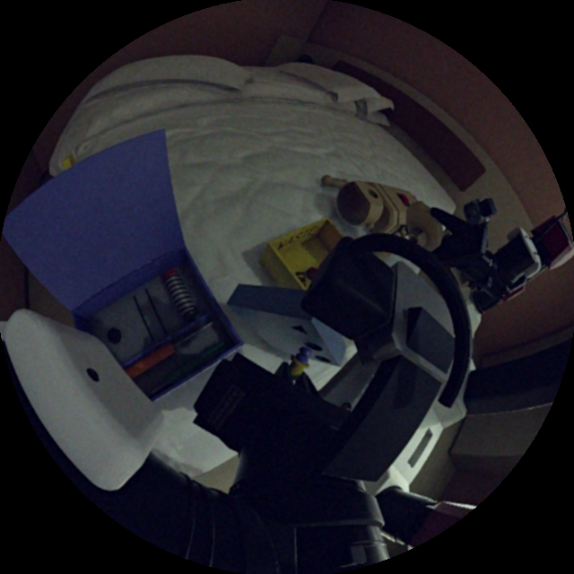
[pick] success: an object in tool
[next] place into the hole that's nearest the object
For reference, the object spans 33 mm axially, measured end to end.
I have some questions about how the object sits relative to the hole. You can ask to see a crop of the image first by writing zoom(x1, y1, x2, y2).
zoom(260, 280, 360, 380)
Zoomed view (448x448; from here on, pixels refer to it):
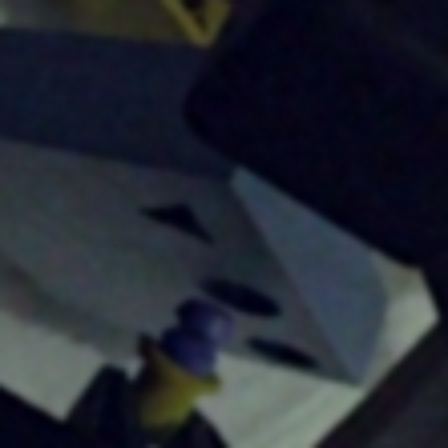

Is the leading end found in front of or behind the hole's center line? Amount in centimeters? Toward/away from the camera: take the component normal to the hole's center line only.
Can't tell exactly from this view: somewhere between 1.20 cm in front and 0.10 cm behind. A closer look or another angle would help.

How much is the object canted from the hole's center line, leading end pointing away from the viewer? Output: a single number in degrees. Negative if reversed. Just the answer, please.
-24.5

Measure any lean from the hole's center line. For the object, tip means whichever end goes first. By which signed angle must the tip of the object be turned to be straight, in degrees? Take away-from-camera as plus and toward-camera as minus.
+24.5°

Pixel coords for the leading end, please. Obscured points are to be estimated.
(213, 308)

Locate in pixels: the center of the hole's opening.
(238, 298)

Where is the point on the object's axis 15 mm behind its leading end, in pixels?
(177, 367)

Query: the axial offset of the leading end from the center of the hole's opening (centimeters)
0.62 cm

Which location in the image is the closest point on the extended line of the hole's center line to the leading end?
(228, 323)
